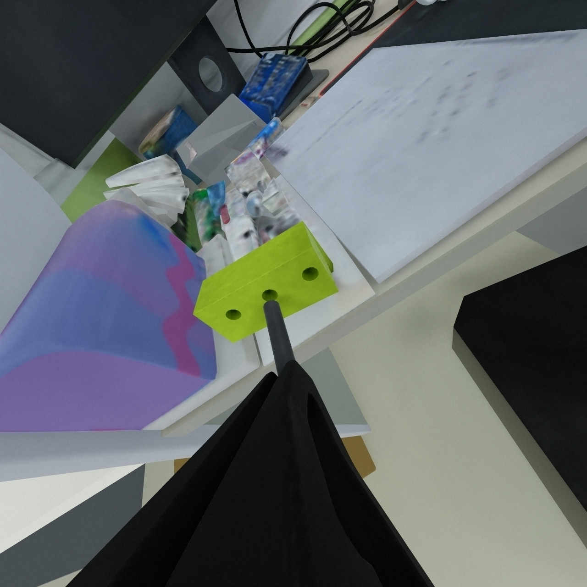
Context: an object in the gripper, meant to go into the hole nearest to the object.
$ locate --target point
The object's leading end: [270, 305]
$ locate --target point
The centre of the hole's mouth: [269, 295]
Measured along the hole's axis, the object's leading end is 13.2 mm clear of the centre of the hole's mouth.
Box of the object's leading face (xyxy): [262, 299, 278, 310]
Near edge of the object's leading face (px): [270, 299]
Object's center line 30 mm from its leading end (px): [282, 351]
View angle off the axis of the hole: 42 degrees
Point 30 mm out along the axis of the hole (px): [272, 334]
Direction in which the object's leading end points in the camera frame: [-0.25, -0.67, 0.70]
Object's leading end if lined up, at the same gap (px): [270, 310]
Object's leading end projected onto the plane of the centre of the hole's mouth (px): [269, 290]

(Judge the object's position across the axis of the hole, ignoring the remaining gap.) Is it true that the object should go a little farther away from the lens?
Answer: Yes

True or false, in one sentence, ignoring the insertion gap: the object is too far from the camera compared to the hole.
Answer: False, it is not too far from the camera.

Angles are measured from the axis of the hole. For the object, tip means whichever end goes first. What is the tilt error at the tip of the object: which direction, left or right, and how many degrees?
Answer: Left, 8°

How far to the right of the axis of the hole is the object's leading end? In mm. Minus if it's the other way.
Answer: 0

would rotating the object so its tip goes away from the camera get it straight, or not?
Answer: yes

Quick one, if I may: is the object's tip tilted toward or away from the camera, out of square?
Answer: Toward
